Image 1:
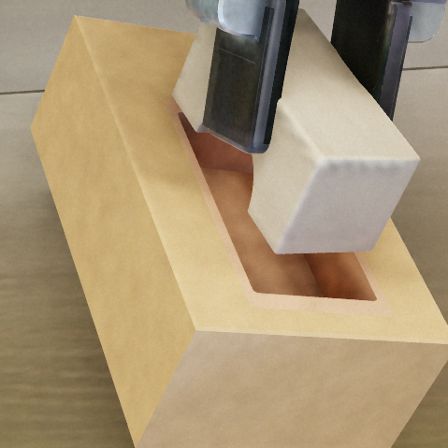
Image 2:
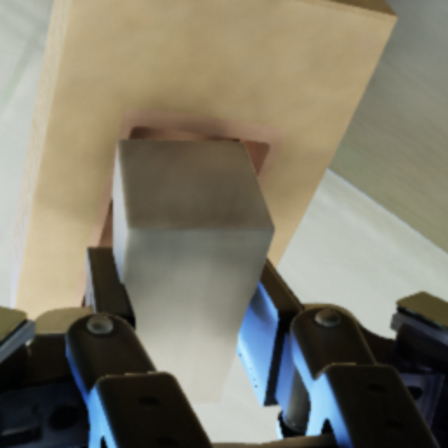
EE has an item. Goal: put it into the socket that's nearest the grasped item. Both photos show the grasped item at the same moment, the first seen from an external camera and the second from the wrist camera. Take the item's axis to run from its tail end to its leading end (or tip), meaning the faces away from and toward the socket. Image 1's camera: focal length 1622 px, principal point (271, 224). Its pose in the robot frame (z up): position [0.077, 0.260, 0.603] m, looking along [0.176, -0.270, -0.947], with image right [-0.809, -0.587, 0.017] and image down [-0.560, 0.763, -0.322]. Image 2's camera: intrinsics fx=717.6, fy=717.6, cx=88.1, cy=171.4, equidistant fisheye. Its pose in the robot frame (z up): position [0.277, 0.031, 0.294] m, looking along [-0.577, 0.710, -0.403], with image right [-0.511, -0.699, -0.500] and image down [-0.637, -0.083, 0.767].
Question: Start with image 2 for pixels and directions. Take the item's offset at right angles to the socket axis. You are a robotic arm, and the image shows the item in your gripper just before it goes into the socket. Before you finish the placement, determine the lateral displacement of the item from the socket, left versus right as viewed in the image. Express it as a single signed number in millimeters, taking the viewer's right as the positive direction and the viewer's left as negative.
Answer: -1 mm
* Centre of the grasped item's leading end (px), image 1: (268, 171)
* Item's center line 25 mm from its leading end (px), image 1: (306, 91)
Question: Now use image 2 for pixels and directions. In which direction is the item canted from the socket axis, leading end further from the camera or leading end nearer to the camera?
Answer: Further
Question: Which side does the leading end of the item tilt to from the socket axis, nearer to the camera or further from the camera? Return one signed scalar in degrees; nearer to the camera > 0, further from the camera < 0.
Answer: -2
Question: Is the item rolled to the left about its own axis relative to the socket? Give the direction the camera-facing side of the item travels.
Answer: Yes
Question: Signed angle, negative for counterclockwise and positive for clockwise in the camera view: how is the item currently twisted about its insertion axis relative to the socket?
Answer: -8°
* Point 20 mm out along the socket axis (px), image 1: (305, 142)
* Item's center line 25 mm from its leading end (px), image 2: (179, 316)
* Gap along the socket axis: 0.006 m
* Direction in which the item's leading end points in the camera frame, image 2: [-0.05, -0.62, 0.78]
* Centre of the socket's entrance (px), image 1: (273, 203)
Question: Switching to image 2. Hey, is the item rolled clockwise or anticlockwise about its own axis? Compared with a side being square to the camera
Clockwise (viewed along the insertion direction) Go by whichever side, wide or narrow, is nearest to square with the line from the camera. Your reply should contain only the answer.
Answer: Clockwise
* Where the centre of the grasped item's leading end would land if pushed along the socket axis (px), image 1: (259, 190)
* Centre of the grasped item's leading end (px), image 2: (165, 239)
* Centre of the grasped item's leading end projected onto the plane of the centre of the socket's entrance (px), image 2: (162, 221)
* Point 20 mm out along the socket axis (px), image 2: (178, 294)
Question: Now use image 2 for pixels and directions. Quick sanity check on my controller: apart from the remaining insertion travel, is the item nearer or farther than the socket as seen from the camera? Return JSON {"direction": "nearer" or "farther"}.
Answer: {"direction": "nearer"}
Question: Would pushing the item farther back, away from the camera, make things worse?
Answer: No
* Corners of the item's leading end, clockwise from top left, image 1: (169, 95), (264, 98), (373, 252), (273, 255)
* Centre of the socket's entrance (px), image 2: (167, 235)
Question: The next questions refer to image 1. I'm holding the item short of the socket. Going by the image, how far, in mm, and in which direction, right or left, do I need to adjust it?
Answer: 5 mm, right
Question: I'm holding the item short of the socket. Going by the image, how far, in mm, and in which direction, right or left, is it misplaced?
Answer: 5 mm, left
